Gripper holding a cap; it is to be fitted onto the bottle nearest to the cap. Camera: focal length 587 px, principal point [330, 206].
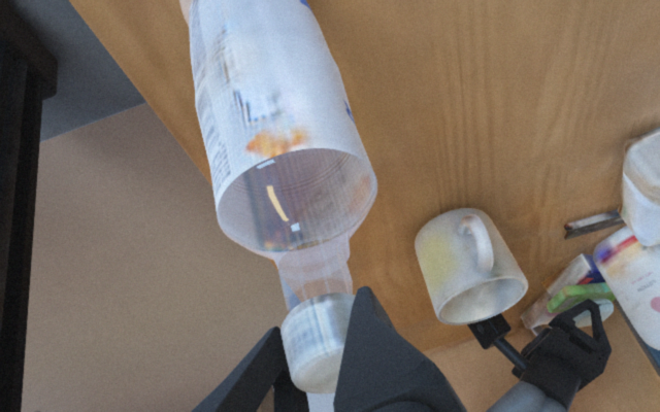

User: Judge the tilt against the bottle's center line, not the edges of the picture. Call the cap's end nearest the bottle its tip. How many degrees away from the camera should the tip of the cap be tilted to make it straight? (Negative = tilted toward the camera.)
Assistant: -6.8°
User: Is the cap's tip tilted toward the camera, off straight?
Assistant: No.
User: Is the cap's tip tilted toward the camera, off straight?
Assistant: No.
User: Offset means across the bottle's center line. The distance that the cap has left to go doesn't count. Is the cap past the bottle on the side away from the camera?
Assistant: No
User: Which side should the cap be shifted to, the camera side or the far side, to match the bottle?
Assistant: The far side, 1.6 mm.
